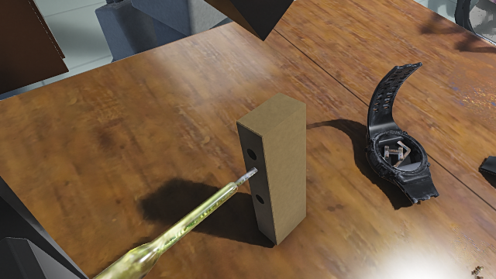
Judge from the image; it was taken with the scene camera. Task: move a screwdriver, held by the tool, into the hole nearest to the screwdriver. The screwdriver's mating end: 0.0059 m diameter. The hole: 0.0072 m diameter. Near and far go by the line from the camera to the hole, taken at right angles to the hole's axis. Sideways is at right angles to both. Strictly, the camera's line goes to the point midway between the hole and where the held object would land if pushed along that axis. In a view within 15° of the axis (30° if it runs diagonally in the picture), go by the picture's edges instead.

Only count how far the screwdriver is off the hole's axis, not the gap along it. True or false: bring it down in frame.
False

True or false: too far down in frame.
True

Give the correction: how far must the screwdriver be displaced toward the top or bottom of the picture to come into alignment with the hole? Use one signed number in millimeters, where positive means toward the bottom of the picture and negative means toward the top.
-7 mm
